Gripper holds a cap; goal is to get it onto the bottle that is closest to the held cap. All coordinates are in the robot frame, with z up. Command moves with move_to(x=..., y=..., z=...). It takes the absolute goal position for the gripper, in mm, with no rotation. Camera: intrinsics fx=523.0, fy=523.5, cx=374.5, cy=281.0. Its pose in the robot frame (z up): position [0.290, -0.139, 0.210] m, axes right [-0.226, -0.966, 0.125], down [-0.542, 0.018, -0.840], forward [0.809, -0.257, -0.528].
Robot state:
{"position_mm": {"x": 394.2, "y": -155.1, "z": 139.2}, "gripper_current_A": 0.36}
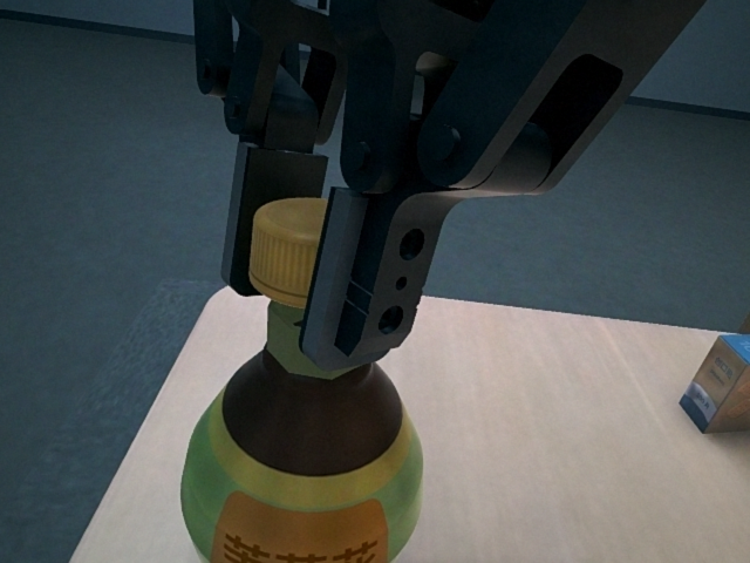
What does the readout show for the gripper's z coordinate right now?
139.2

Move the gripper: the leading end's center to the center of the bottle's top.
move_to(x=392.1, y=-156.6, z=134.1)

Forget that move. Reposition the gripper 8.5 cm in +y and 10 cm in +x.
move_to(x=494.2, y=-70.1, z=139.2)
